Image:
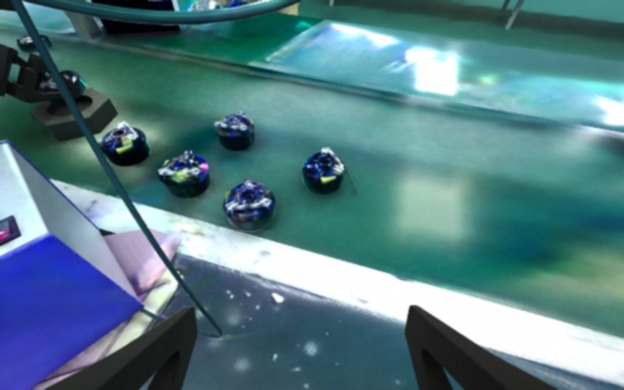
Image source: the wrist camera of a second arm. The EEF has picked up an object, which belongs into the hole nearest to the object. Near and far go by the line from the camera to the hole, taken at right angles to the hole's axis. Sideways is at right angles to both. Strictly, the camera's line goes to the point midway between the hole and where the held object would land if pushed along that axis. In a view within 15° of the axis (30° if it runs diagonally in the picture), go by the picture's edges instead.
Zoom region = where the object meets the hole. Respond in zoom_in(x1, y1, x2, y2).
zoom_in(10, 40, 120, 150)
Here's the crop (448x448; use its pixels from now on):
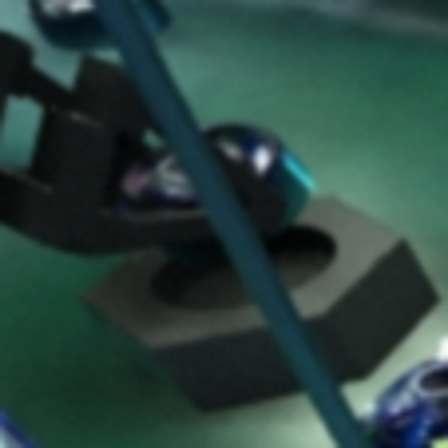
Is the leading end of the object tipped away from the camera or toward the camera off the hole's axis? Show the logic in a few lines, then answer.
If it were straight, the object would be seen about 67° from end-on
It's seen about 63° from end-on
Its upper end leans 67 - 63 = 4° toward the camera, so its leading end points away from the camera
So: Away
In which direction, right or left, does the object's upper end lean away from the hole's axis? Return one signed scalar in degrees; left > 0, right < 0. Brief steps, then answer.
Leading end at [234, 210]
10 mm back along its center line: [215, 190]
If it were straight, that would be at [219, 187]
The difference has a component of 5.2 px left
At about 2.84 px/mm, that's 5.2 / 2.84 = 1.8 mm
Its upper end leans asin(1.8 / 10) = 10° that way, so its leading end points right
So: +10
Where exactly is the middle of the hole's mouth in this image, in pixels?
[246, 265]
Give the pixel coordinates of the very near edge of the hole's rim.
[270, 300]
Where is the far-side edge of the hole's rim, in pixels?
[223, 232]
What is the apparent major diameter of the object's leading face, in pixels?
171 px
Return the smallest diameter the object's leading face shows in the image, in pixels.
85 px
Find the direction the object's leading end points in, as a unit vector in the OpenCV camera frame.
[0.05, 0.50, 0.87]
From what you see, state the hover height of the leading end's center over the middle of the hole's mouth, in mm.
16.2 mm
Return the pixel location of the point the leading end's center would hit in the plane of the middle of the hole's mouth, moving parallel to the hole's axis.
[258, 244]
